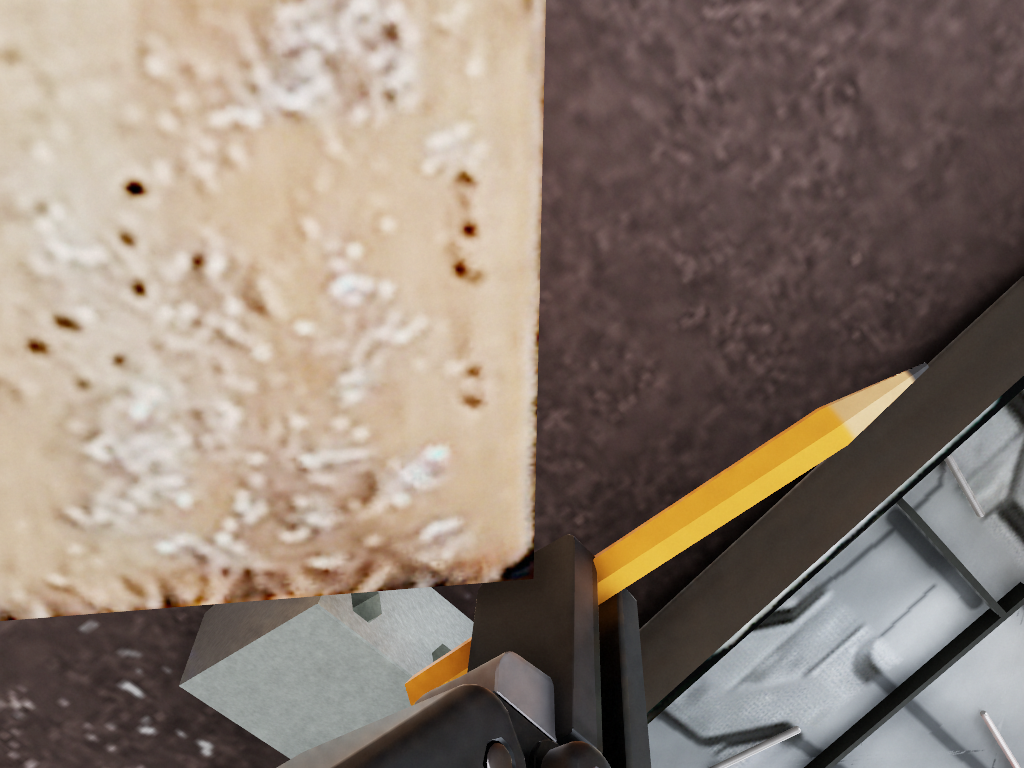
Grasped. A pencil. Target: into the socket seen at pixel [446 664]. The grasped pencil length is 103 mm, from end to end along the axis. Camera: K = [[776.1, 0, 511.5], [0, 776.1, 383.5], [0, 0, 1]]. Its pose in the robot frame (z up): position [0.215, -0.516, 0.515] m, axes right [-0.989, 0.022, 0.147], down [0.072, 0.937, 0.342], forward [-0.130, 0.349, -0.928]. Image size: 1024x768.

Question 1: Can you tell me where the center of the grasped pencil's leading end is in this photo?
(418, 695)

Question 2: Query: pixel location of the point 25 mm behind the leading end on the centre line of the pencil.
(525, 626)

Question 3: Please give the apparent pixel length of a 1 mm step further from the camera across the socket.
3.0

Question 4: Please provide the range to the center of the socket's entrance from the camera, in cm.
18.0 cm

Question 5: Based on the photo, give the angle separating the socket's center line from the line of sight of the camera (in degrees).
50°

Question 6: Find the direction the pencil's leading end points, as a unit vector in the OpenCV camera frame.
[-0.78, 0.58, 0.23]

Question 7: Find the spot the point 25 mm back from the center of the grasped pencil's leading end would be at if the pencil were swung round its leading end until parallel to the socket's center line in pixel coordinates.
(520, 648)

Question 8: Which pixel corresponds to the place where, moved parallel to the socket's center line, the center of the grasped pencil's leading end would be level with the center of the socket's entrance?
(377, 715)

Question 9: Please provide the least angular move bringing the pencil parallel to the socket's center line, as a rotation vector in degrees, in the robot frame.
[-8, 11, 3]

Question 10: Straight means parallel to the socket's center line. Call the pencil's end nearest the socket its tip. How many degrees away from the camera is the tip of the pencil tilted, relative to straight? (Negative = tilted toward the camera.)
-12°

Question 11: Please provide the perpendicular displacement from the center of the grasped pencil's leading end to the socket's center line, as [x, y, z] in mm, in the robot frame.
[-14.2, 5.7, -18.7]

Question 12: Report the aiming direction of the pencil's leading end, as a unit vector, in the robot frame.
[0.78, 0.61, -0.13]

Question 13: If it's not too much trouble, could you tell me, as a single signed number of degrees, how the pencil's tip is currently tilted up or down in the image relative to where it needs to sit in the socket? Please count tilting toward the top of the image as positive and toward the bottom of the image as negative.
-7°

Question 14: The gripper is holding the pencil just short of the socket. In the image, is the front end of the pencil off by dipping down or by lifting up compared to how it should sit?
down

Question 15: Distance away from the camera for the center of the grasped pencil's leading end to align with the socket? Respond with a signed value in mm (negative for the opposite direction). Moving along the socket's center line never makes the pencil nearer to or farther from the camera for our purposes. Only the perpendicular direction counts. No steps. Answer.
24

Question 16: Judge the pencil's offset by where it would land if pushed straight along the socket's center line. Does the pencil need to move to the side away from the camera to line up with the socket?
Yes
